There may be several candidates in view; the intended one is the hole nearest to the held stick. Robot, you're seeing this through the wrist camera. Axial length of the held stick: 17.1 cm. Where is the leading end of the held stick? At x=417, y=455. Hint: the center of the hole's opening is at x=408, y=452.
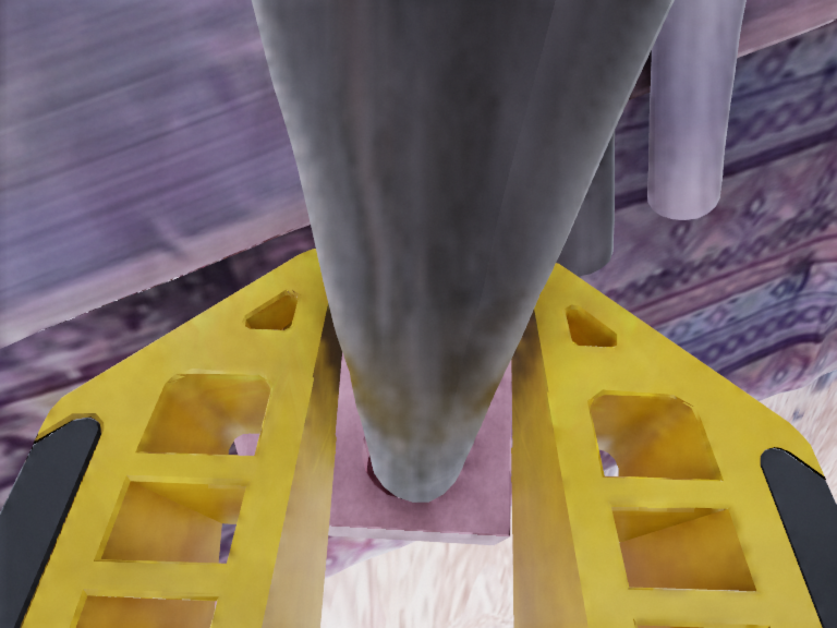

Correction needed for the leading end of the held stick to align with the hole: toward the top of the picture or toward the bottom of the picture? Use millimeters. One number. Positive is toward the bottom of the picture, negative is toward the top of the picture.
-3.2

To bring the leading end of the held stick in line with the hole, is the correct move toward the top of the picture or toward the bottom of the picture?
up

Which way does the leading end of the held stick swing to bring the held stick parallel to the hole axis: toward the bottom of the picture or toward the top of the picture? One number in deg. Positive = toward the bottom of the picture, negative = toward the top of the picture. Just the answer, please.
0
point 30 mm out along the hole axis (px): x=409, y=427
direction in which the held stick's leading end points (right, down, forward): [-0.02, 0.35, 0.94]
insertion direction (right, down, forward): [-0.02, 0.35, 0.94]

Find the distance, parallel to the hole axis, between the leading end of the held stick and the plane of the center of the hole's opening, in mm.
Unclear from nearly end-on: about 0 to 18 mm. A look from the side would settle it.
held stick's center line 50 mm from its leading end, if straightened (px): x=423, y=404
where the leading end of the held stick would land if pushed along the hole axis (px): x=416, y=464
